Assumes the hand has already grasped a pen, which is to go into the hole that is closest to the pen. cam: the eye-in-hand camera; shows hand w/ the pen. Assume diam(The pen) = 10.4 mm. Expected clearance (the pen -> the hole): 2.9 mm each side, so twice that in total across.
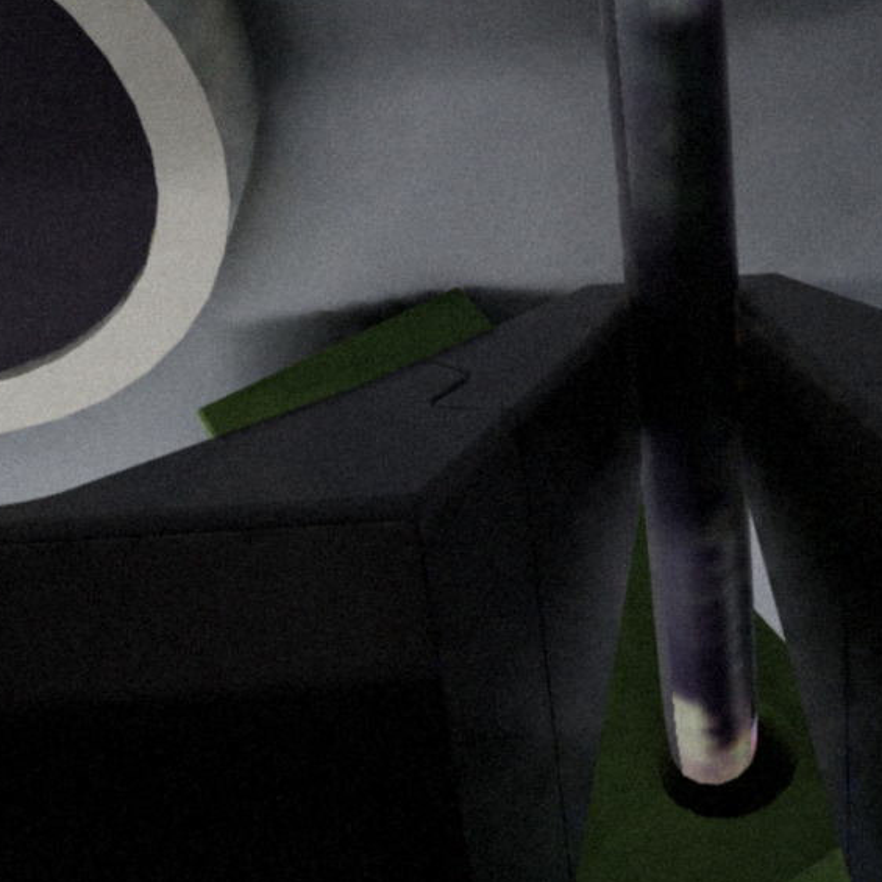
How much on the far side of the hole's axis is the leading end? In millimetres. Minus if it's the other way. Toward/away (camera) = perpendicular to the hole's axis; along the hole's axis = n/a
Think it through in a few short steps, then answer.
Leading end at [713, 750], hole at [727, 755]
Gap along the axis ≈ 0.6 mm
Pushed straight in, it lands at [713, 753]
Its miss has a component of 4.6 px away from the camera
Scale that way ≈ 7.5 px/mm
Offset = 4.6 / 7.5 = 0.6 mm
Answer: 0.6
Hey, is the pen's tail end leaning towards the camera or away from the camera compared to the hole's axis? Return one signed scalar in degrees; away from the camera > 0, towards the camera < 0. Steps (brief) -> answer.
Leading end at [713, 750]
50 mm back along its center line: [694, 474]
If it were straight, that would be at [655, 429]
The difference has a component of 47.7 px towards the camera
At about 7.57 px/mm, that's 47.7 / 7.57 = 6.3 mm
Its tail end leans asin(6.3 / 50) = 7° that way, so its leading end points away from the camera
Answer: -7
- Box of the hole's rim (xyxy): [657, 697, 798, 817]
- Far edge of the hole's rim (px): [717, 697]
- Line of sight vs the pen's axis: 29 deg
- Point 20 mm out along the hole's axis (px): [708, 640]
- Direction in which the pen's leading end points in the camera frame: [0.02, 0.71, 0.71]
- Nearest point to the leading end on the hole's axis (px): [727, 752]
